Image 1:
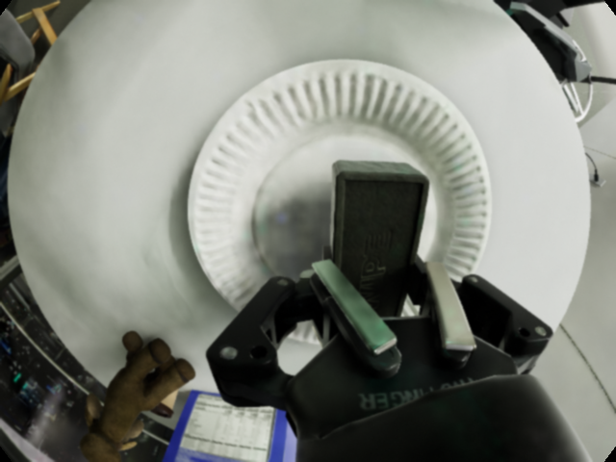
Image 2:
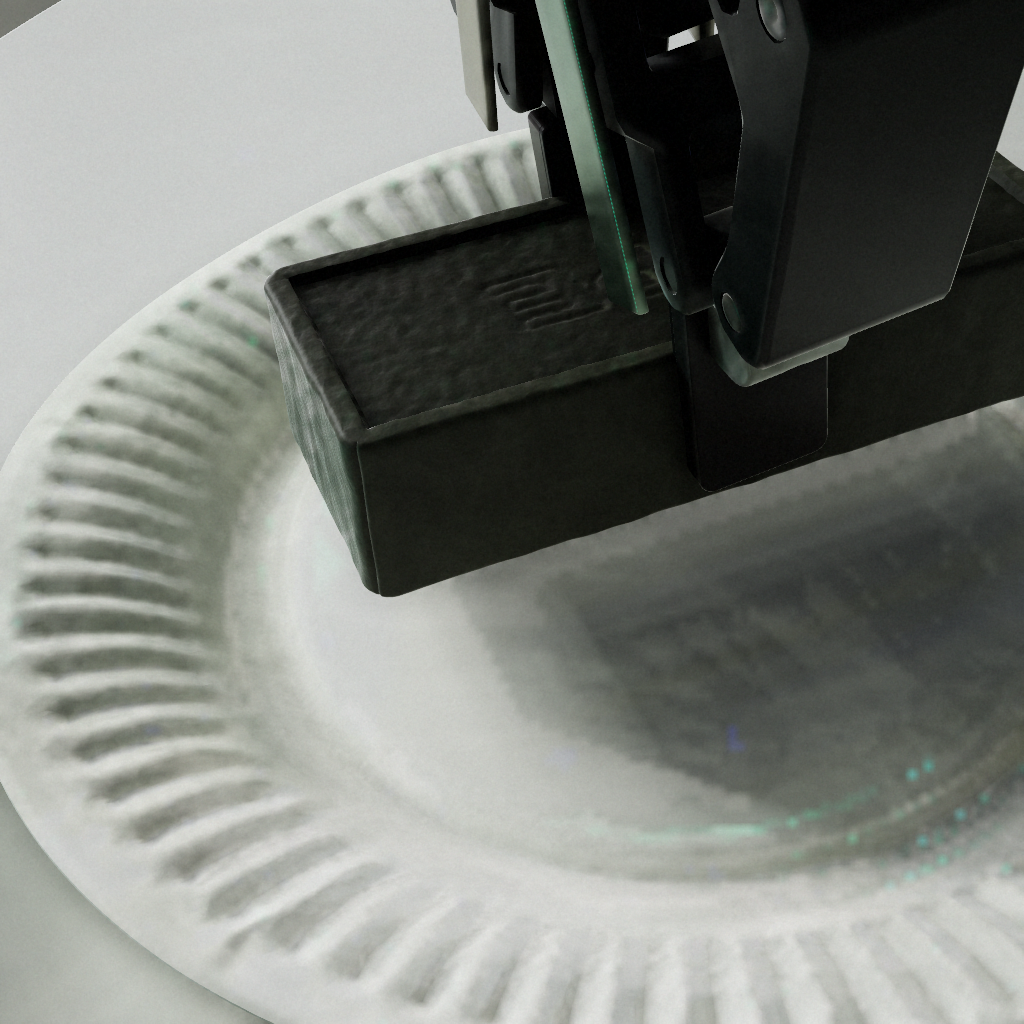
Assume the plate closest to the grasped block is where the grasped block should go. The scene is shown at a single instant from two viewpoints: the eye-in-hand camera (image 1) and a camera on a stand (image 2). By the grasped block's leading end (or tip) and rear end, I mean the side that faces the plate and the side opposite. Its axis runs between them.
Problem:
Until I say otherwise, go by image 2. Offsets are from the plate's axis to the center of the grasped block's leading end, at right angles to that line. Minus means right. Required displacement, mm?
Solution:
4 mm

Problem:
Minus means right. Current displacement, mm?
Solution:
-4 mm

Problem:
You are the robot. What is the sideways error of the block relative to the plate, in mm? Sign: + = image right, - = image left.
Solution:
+4 mm

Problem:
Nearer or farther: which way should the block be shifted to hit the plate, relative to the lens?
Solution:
Nearer

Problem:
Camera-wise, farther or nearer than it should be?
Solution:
Farther
